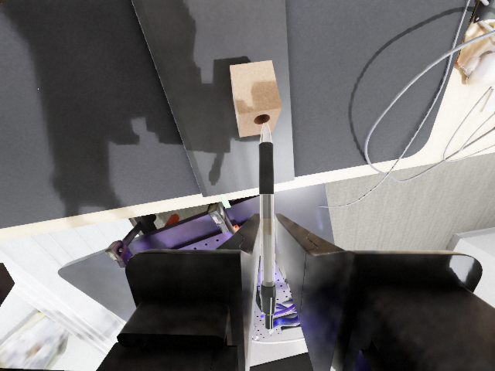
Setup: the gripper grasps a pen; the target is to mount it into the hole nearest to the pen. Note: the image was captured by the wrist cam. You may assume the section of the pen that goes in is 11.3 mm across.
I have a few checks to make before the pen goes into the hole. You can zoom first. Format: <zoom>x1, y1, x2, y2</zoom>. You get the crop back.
<zoom>220, 100, 320, 200</zoom>
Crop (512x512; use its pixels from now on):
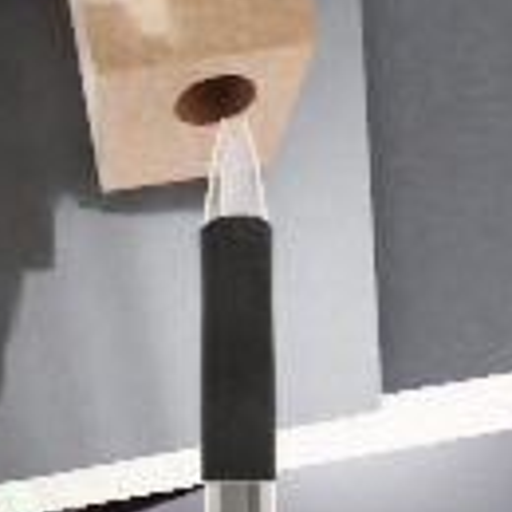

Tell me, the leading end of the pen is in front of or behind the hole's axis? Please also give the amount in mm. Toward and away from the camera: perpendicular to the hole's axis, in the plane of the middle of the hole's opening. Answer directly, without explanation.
in front, 3.8 mm

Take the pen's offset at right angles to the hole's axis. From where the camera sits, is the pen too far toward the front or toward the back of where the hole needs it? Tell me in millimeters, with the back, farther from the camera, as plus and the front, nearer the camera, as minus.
-3.8 mm

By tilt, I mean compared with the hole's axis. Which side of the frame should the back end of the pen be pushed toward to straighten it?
Right

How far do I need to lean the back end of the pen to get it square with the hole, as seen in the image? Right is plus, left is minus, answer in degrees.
10°
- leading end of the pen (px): (233, 121)
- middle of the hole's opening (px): (215, 101)
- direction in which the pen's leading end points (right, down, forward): [0.00, -0.99, 0.12]
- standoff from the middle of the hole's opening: 6.2 mm
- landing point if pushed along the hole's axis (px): (226, 84)
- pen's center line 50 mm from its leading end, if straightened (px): (298, 442)
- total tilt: 10 degrees
